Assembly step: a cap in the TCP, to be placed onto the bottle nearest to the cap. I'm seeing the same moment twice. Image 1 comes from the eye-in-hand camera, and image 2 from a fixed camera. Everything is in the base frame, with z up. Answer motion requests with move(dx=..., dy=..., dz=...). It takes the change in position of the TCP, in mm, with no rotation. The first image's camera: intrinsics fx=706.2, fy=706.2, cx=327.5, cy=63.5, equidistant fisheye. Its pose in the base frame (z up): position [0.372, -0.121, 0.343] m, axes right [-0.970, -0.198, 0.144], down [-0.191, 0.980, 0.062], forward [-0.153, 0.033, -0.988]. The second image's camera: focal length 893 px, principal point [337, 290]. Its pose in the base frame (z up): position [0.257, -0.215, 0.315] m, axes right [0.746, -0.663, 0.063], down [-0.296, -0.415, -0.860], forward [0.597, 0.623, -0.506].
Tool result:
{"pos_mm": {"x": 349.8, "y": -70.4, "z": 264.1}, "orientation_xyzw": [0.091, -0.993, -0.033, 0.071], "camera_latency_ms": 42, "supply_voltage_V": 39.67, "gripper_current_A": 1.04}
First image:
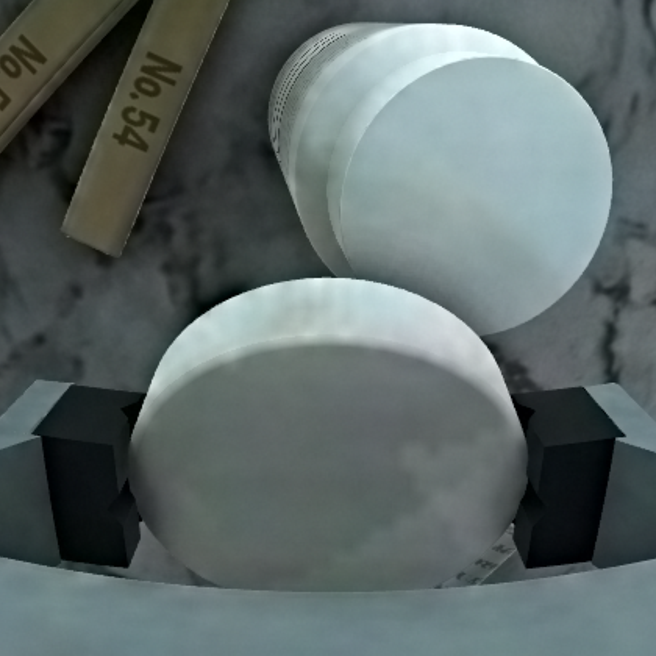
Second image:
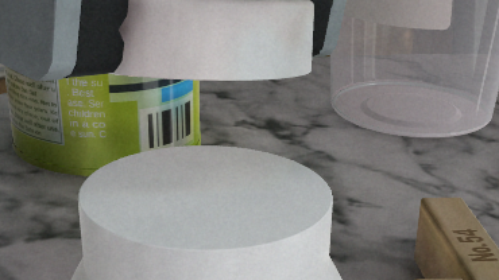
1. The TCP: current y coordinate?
-70.4

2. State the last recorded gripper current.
1.04 A
